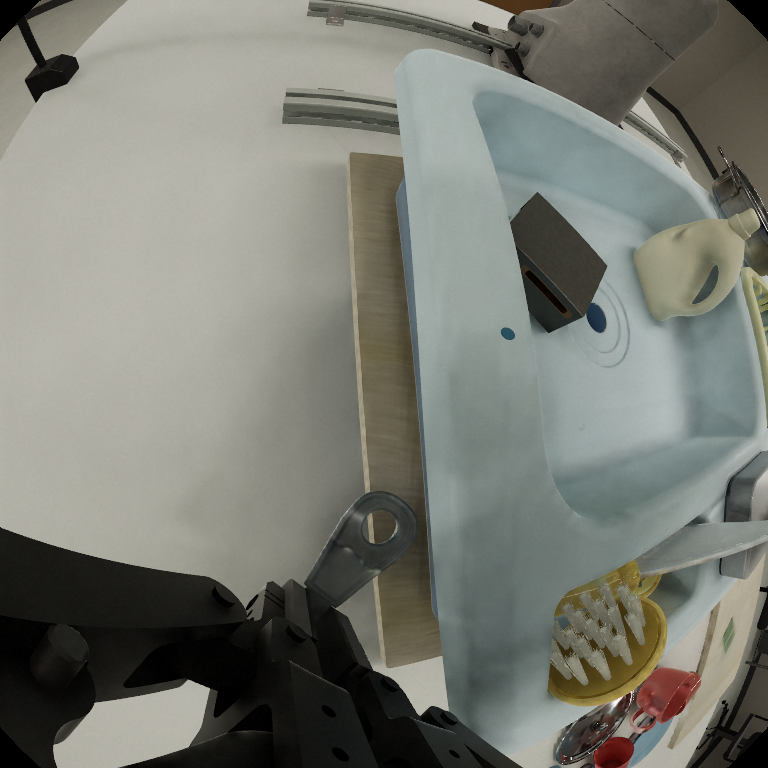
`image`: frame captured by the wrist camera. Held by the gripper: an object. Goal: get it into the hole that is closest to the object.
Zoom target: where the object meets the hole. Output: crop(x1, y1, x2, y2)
crop(190, 210, 650, 670)
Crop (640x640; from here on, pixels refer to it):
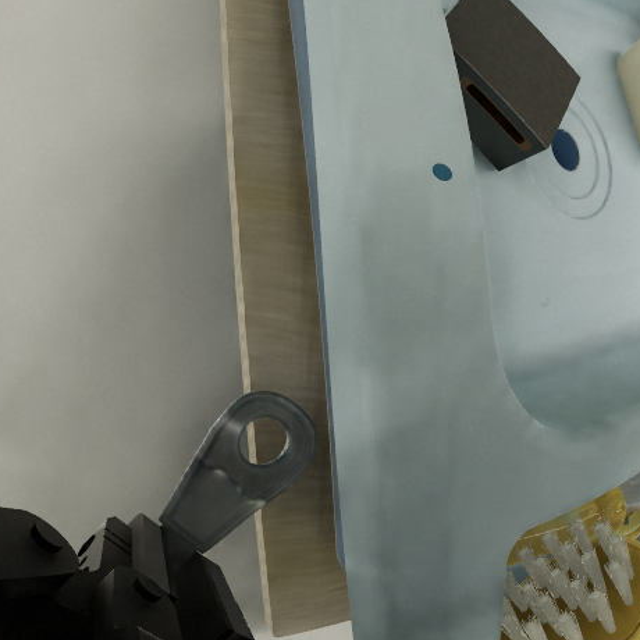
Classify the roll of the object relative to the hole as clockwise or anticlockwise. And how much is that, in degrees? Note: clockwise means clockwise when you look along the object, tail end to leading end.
anticlockwise, 9.3 deg
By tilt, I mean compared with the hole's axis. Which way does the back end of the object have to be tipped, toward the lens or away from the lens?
Away from the lens
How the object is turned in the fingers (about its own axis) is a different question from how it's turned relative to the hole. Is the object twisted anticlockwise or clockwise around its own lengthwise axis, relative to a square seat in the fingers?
anticlockwise
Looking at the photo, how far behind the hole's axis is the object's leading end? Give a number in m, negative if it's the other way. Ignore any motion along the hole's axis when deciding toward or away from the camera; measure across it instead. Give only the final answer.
0.0077
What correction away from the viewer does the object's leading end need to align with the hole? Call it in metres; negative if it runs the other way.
-0.0077
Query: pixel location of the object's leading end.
(296, 404)
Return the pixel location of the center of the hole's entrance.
(496, 114)
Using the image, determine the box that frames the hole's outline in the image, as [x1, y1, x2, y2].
[464, 82, 526, 145]
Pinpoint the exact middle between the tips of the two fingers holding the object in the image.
(154, 578)
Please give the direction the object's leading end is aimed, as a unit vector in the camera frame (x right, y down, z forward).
[0.62, -0.69, 0.36]
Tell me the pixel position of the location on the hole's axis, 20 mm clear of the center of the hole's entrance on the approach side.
(470, 154)
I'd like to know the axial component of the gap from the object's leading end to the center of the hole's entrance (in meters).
0.1060 m
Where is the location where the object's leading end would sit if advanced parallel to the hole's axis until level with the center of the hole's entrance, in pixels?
(489, 129)
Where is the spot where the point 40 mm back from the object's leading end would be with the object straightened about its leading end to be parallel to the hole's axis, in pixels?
(195, 525)
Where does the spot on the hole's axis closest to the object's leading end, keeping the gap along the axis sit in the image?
(295, 400)
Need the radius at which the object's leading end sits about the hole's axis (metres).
0.0077 m
